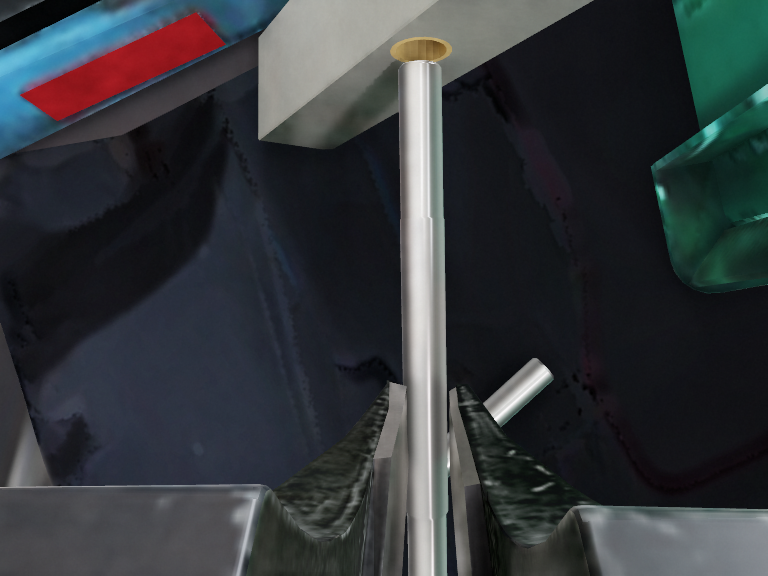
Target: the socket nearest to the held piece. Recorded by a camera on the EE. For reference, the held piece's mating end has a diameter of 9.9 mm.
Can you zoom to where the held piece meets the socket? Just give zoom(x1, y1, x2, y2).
zoom(340, 30, 560, 250)
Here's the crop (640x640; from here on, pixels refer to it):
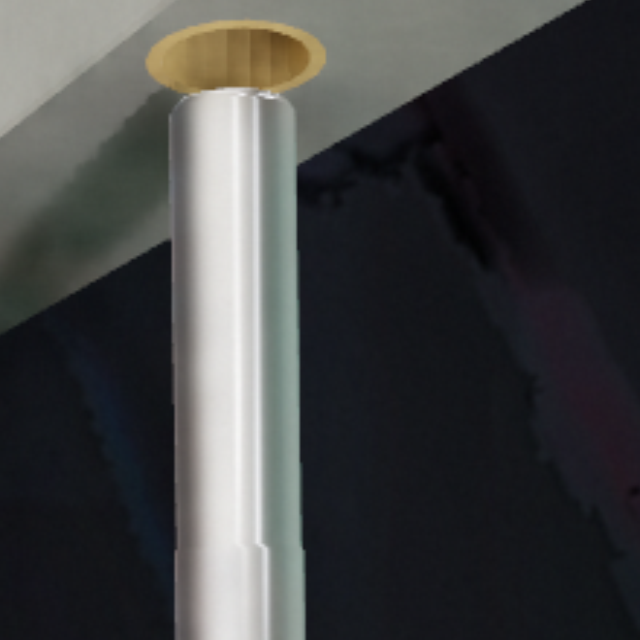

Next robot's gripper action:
Swing the held piece's back end 7.0 degrees toward the camera, pivoting on its leading end. Move the held piece 3.4 mm toward the camera. Then slide it straight in.
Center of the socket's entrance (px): [235, 61]
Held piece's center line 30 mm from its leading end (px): [238, 486]
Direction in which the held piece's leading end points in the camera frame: [-0.02, -1.00, -0.06]
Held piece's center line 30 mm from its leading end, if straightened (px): [236, 480]
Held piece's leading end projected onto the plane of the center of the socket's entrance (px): [231, 80]
